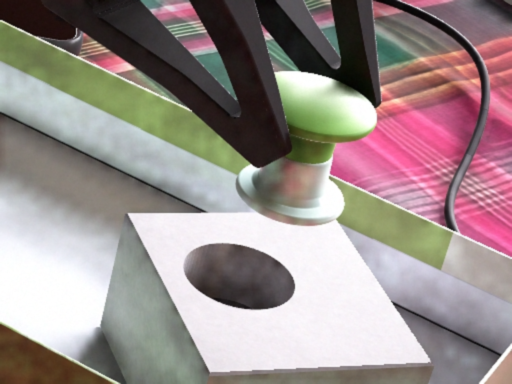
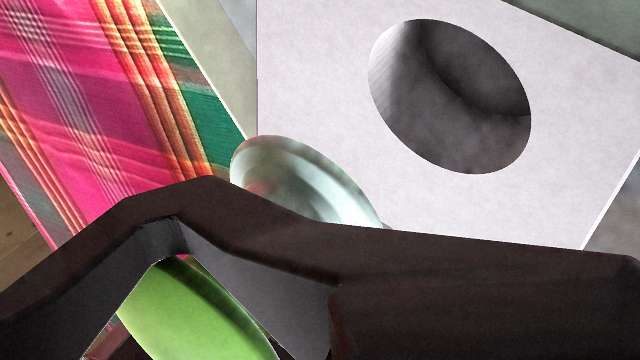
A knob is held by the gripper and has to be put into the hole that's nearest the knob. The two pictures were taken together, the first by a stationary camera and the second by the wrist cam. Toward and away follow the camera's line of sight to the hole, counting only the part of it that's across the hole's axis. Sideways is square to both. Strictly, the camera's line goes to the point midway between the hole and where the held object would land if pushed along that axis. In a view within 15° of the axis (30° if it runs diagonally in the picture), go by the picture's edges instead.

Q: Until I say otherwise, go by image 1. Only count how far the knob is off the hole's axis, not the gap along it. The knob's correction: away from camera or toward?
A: Away from the camera.
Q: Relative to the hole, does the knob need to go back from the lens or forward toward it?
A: Back from the lens, 4 mm.
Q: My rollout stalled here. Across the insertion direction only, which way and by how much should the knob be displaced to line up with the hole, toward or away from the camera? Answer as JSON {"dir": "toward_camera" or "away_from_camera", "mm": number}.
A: {"dir": "away_from_camera", "mm": 4}
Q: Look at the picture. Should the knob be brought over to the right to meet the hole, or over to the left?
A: left
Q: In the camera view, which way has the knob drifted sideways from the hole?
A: To the right
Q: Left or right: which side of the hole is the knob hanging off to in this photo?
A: right
